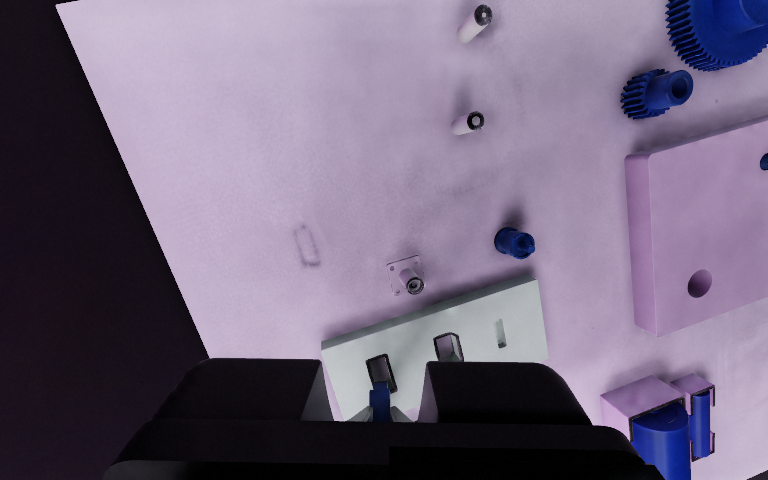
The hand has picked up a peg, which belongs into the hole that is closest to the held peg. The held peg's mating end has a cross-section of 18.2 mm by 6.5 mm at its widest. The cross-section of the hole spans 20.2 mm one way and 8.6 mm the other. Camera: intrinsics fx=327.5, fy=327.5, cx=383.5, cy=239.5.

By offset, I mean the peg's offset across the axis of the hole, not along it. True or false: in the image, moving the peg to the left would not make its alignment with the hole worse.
False

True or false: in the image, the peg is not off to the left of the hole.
False

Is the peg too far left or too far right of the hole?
left

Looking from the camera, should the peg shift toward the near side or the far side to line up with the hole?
Near side

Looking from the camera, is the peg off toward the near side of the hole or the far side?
Far side

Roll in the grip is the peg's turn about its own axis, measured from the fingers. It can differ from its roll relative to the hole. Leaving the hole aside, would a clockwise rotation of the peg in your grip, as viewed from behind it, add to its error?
No

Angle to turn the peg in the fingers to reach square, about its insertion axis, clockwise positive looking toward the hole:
+6.6°

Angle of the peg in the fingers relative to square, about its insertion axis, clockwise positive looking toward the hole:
-6.6°

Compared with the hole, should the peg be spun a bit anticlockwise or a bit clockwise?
anticlockwise

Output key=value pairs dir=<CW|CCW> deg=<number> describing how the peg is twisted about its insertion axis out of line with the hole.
dir=CW deg=8.6

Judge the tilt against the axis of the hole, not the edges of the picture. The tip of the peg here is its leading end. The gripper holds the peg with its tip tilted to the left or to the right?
The tip is tilted to the right.

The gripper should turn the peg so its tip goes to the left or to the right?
So the tip goes to the left.

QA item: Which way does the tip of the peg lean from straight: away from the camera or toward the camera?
The tip leans 7.5° away from the camera.

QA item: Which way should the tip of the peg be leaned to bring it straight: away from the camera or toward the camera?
The tip should be leaned 7.5° toward the camera.
